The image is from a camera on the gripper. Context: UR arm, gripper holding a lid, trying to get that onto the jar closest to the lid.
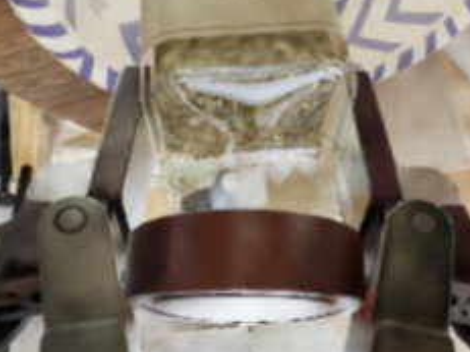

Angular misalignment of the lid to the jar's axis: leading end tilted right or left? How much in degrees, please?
7° right

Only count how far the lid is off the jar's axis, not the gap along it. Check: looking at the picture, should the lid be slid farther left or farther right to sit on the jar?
Farther right

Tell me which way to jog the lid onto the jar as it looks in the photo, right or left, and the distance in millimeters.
Right, 3 millimeters

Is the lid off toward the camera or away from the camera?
toward the camera

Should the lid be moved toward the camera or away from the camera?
away from the camera
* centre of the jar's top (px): [261, 234]
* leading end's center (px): [244, 246]
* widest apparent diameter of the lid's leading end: 234 px
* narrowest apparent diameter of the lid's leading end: 64 px
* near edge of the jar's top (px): [259, 203]
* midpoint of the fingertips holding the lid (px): [245, 93]
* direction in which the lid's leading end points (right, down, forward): [0.04, -0.82, 0.57]
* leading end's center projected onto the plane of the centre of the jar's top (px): [242, 227]
